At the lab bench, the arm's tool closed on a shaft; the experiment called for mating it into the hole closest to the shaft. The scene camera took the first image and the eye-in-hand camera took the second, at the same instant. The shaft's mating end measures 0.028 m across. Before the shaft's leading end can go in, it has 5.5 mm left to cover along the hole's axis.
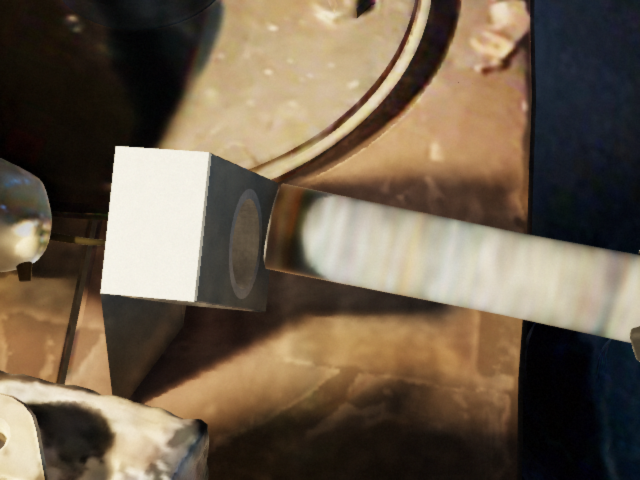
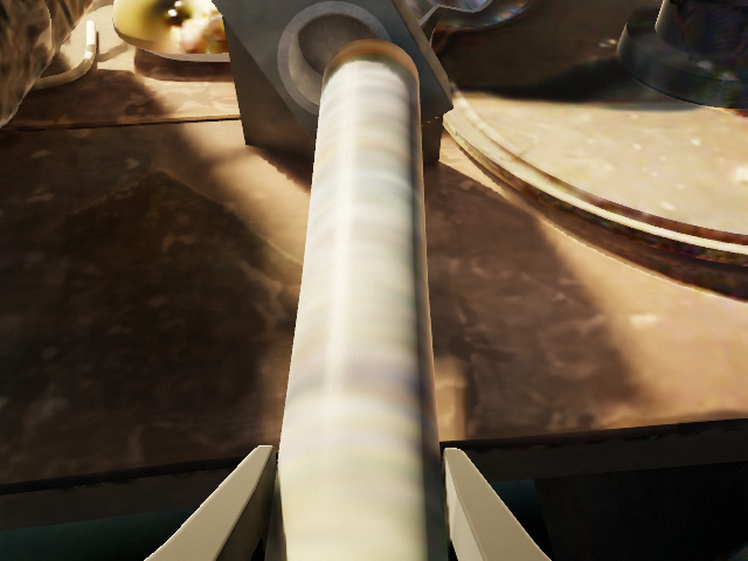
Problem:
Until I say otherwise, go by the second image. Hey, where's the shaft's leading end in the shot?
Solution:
(371,81)
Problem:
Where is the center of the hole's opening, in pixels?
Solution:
(336,63)
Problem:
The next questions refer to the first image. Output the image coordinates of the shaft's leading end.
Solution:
(272,225)
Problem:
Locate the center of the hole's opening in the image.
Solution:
(246,243)
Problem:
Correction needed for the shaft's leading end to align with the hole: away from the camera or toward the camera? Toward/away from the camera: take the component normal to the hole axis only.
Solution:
Toward
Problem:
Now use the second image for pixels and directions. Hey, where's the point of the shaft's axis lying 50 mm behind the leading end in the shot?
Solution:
(367,196)
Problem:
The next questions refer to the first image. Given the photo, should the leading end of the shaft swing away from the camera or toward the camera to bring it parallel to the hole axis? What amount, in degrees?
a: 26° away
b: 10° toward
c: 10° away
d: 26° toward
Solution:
c
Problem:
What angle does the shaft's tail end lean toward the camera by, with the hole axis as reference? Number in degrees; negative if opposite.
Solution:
-10
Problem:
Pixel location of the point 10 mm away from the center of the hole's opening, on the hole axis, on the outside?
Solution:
(276,246)
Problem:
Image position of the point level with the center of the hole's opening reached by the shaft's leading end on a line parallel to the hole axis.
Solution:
(255,224)
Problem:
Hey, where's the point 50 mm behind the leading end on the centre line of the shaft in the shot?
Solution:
(424,256)
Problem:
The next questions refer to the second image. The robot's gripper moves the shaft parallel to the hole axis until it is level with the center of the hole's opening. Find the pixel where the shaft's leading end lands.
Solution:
(371,75)
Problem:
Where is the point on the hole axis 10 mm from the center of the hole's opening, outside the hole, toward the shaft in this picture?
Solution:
(334,75)
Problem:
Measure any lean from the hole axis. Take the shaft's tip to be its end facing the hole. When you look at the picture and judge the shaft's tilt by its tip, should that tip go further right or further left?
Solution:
The tip should go further right.
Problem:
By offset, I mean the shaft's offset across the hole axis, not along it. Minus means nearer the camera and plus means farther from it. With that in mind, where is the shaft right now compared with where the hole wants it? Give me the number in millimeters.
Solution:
+1.7 mm
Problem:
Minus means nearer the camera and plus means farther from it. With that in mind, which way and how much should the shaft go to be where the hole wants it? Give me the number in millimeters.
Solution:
-1.7 mm
